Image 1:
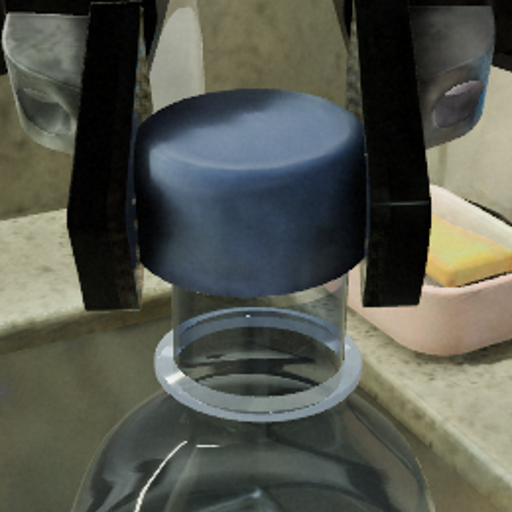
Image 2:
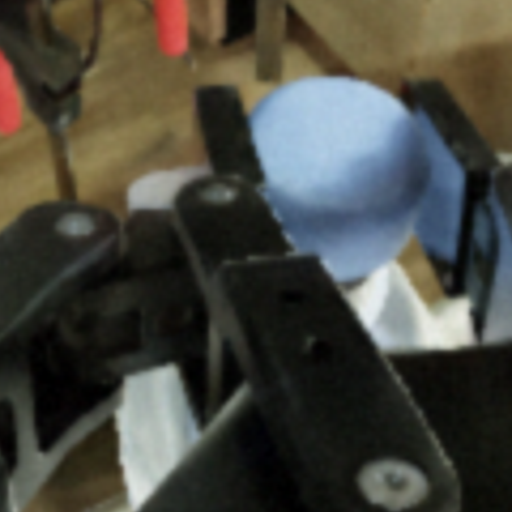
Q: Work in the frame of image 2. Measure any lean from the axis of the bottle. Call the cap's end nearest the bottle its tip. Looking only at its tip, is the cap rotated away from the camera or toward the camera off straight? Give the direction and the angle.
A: Toward the camera, 3.5°
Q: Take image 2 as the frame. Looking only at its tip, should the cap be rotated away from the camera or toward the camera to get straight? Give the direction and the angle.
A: Away from the camera, 3.5°
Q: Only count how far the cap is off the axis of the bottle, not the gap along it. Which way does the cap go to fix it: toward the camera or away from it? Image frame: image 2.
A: Toward the camera, 3.3 mm.
